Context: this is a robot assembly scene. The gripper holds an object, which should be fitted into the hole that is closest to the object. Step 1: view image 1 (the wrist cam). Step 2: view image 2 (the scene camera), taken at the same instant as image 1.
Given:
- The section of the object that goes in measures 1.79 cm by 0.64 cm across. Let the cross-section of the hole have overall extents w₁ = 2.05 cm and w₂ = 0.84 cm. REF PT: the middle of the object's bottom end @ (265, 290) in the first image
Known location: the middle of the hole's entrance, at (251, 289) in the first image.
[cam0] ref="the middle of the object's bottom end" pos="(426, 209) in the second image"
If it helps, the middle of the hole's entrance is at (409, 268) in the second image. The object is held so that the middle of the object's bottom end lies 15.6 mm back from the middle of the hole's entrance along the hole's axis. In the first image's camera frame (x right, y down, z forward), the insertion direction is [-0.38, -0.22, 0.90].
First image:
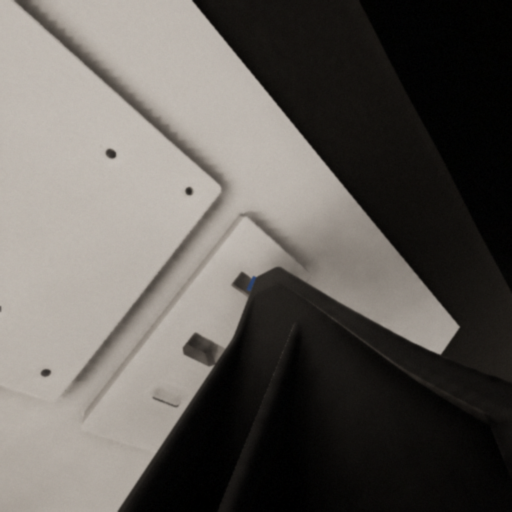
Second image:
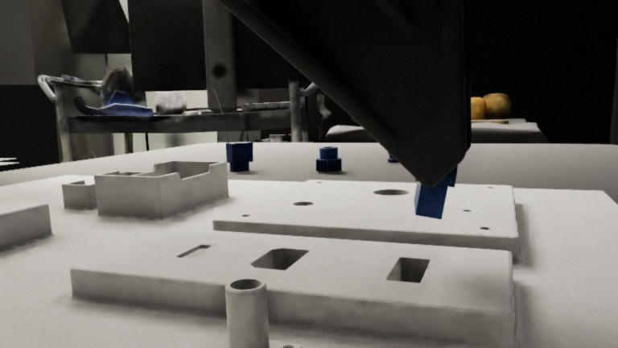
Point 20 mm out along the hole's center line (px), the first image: (269, 304)
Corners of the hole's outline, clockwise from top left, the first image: (241, 270), (271, 292), (261, 306), (230, 285)
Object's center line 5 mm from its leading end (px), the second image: (430, 190)
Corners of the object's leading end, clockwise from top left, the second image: (414, 200), (436, 203), (441, 219), (415, 215)
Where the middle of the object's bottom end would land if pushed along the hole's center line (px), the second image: (426, 266)
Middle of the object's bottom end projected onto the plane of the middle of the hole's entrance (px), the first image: (252, 279)
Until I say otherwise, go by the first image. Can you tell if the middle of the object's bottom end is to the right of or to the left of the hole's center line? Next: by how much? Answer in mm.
0.5 mm right
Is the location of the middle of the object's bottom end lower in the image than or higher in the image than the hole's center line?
Higher
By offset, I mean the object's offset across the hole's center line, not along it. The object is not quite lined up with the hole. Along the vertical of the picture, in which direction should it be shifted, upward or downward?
Downward
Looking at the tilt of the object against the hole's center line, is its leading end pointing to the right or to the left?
Left
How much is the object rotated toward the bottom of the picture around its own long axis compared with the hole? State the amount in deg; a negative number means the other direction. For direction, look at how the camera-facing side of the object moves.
10
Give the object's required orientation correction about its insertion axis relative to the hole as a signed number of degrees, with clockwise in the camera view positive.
10°
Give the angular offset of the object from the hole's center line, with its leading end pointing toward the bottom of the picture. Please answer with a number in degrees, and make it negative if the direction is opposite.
7
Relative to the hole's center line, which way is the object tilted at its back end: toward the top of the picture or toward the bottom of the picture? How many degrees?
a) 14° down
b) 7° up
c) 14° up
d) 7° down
b
